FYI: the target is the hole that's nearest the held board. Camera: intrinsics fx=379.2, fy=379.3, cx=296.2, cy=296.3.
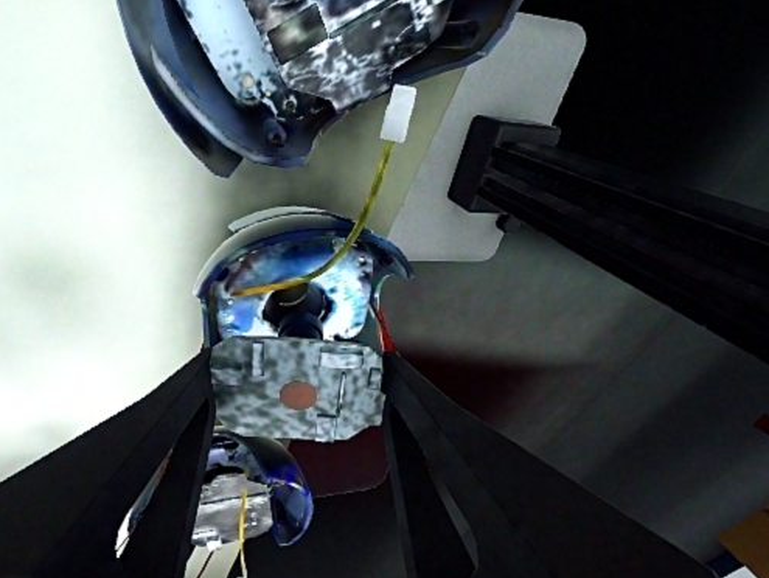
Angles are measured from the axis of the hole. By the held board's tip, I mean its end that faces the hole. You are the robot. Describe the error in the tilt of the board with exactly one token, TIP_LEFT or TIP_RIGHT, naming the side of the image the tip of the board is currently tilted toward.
TIP_RIGHT
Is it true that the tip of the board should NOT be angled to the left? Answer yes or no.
no
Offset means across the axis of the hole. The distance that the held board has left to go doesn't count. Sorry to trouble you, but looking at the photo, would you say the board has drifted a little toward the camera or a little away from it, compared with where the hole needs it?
away
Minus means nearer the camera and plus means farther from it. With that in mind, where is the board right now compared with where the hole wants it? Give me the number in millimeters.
+1.8 mm
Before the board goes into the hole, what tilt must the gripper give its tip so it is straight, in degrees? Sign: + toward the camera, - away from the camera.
+7°
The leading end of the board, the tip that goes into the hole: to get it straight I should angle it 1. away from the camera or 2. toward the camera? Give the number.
2
